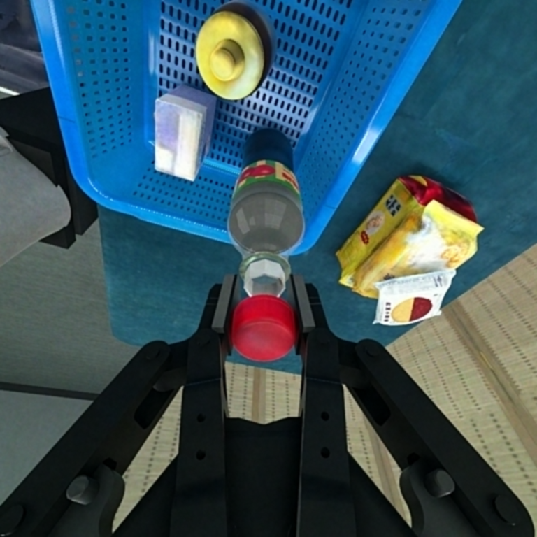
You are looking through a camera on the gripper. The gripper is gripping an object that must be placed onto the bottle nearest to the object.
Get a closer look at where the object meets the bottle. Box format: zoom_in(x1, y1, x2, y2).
zoom_in(180, 230, 330, 380)
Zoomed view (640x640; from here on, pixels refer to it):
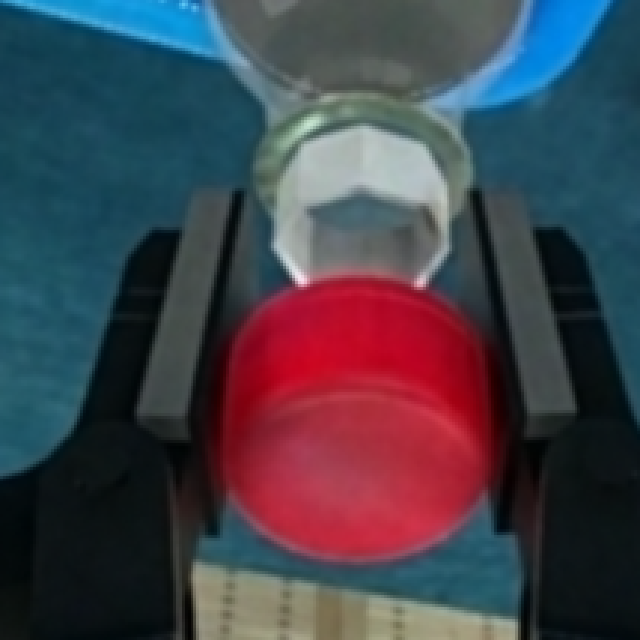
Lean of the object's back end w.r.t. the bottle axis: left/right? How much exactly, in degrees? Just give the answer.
1 degree right
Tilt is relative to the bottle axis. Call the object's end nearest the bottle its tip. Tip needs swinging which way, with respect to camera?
Toward the camera.
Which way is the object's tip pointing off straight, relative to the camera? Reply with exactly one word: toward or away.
away
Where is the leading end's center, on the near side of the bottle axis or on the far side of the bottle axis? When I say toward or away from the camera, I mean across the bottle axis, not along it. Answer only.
near side
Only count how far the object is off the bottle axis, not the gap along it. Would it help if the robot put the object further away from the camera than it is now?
Yes
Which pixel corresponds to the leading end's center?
(357, 376)
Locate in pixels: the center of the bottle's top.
(361, 248)
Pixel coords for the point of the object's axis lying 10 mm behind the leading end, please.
(357, 438)
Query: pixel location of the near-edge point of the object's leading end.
(359, 273)
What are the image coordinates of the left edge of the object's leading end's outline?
(229, 374)
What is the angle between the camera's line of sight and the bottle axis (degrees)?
49
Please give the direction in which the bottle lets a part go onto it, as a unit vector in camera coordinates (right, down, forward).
[0.01, -0.70, 0.72]
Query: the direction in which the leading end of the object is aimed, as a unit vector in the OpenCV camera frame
[-0.01, -0.52, 0.85]
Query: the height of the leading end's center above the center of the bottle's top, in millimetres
27
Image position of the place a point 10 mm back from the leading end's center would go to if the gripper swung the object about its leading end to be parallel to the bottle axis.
(356, 451)
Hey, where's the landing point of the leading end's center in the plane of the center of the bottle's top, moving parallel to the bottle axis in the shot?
(361, 213)
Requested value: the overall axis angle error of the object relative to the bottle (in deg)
13
